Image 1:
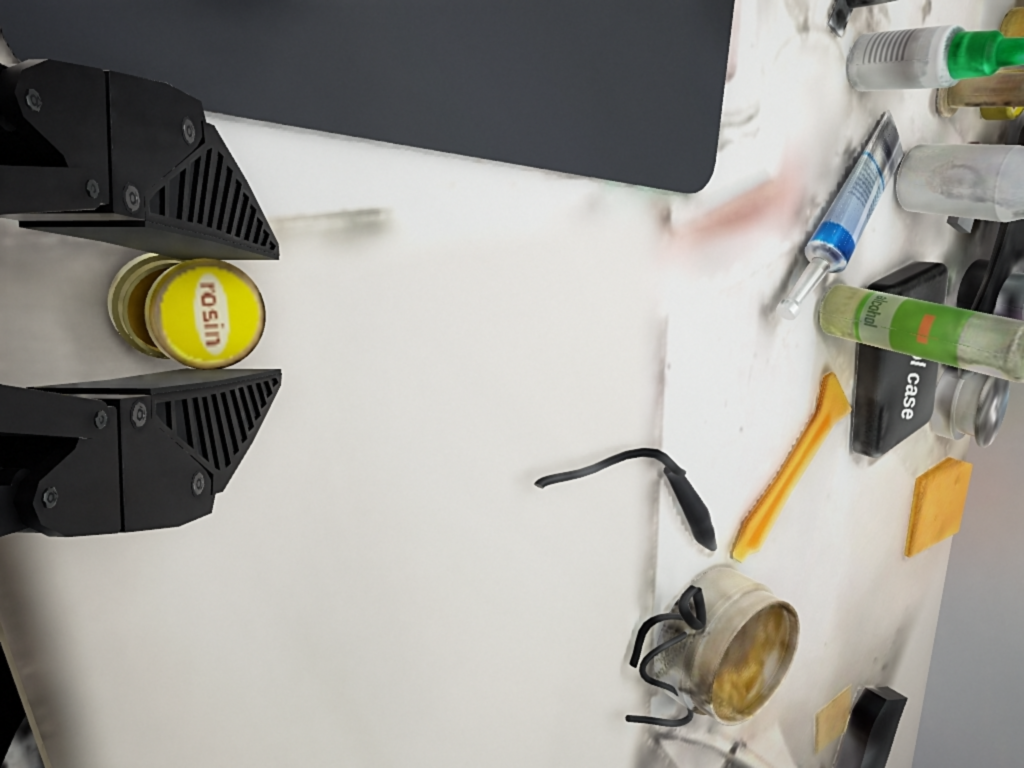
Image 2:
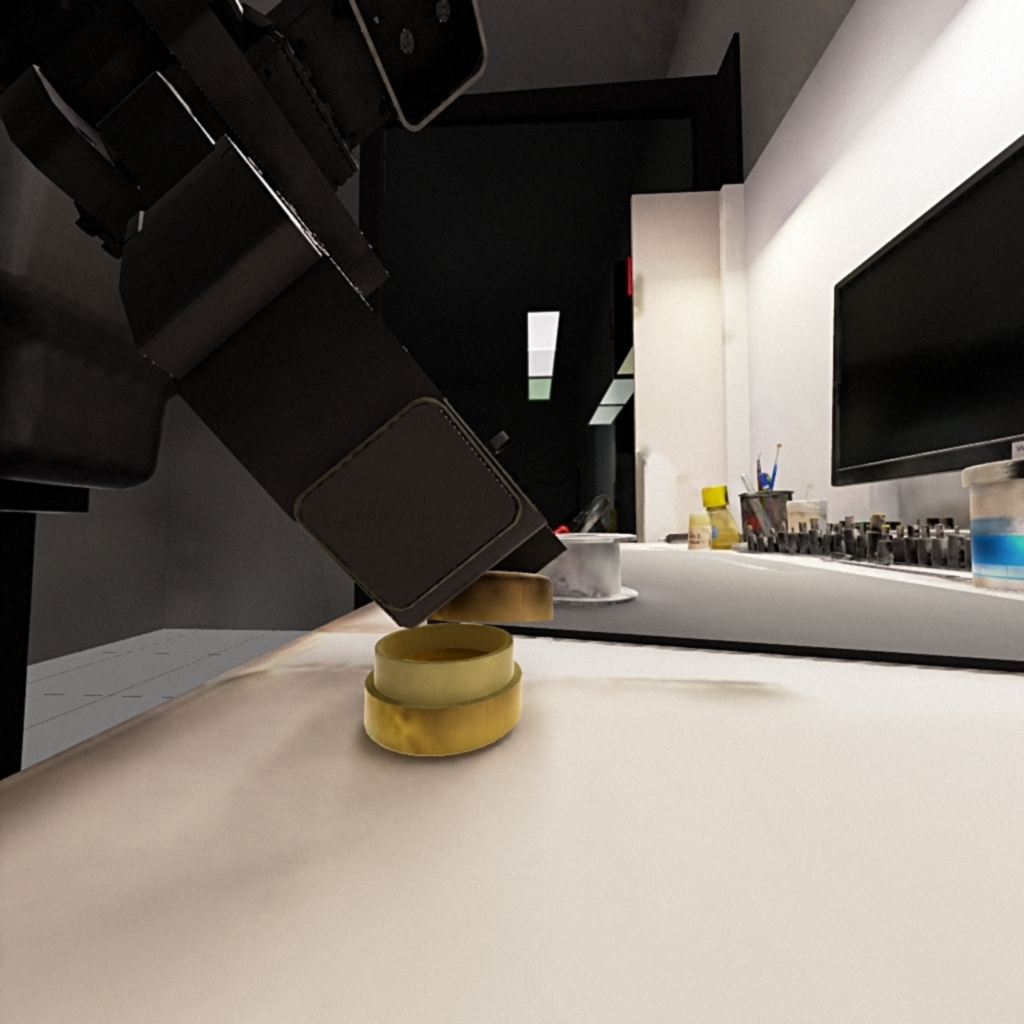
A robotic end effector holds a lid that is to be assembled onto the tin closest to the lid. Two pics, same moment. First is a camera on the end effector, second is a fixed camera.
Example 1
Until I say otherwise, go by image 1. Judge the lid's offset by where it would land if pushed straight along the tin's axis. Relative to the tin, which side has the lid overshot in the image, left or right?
Right
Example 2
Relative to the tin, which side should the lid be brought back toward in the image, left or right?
Left
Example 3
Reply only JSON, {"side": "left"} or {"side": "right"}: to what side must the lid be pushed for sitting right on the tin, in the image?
{"side": "left"}
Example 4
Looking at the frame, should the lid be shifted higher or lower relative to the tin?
Higher
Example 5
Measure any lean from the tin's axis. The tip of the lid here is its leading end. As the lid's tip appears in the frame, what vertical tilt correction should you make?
Tip tilted up
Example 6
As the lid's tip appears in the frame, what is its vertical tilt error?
Tip tilted down
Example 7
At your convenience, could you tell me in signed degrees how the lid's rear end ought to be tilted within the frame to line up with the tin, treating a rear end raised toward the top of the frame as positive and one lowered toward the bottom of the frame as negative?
-11°
